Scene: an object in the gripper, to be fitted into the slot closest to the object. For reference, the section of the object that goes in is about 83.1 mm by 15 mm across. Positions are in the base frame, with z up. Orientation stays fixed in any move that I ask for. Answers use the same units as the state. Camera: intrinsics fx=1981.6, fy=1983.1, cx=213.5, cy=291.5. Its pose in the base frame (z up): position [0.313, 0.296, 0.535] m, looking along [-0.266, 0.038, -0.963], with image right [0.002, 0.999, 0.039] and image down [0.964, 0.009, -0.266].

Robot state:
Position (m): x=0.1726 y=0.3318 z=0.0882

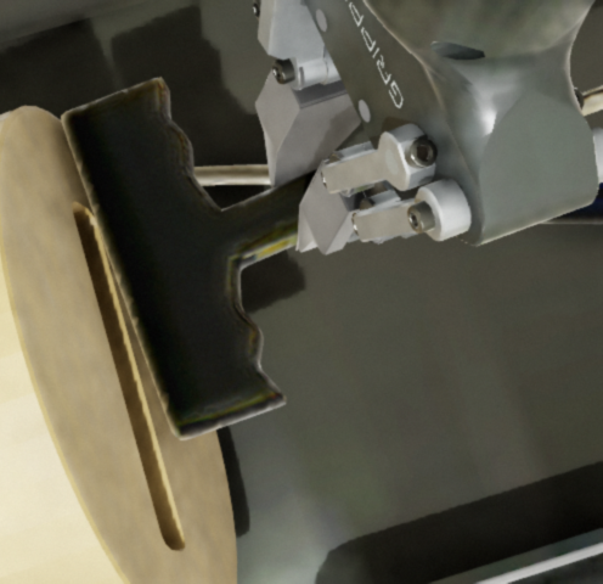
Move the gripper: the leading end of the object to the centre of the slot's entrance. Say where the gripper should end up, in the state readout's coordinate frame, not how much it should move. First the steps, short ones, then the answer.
Now at x=0.1726 y=0.3318 z=0.0882
Move by x=0.0229 y=0.0027 z=-0.0013
x: 0.1726 + 0.0229 = 0.1955
y: 0.3318 + 0.0027 = 0.3345
z: 0.0882 - 0.0013 = 0.0869
So: x=0.1955 y=0.3345 z=0.0869
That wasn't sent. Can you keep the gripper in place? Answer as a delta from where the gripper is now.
x=0.0000 y=0.0000 z=0.0000
